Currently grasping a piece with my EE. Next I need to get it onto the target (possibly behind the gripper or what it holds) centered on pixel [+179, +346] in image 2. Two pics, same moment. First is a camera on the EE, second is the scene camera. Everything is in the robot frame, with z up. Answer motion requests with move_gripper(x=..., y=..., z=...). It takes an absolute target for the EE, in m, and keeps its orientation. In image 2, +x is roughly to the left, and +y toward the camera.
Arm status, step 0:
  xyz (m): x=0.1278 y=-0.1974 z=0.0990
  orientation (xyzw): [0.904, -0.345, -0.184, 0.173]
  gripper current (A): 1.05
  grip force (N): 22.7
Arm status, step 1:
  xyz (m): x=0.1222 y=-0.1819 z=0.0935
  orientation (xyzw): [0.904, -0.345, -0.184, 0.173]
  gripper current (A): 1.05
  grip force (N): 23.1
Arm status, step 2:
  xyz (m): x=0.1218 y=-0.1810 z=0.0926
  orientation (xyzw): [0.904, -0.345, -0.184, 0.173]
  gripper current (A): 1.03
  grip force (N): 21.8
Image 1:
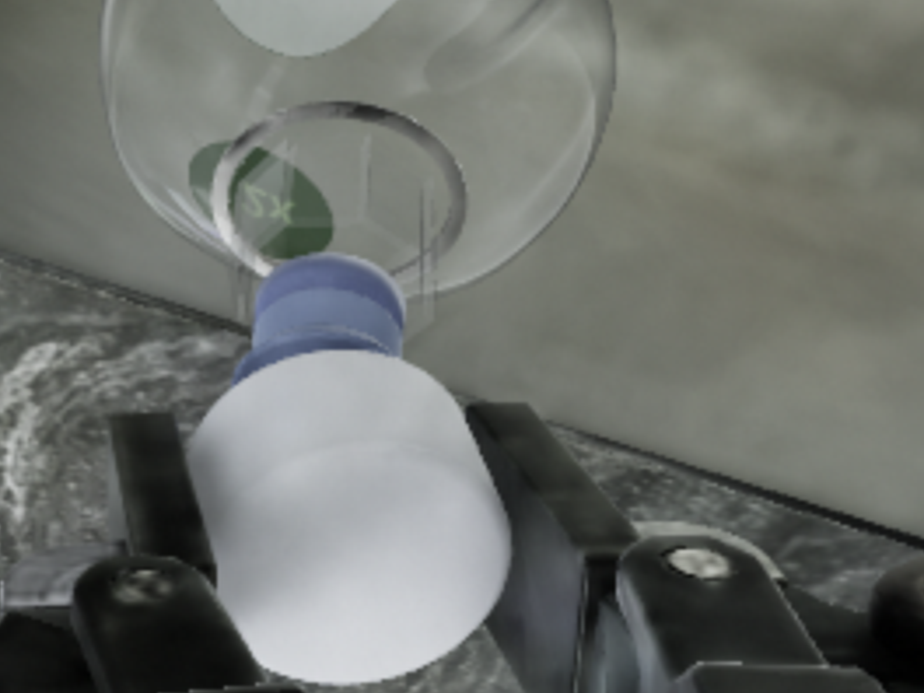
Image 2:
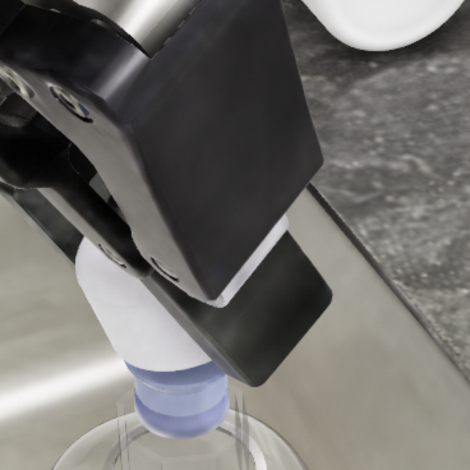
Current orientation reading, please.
[0.904, -0.345, -0.184, 0.173]
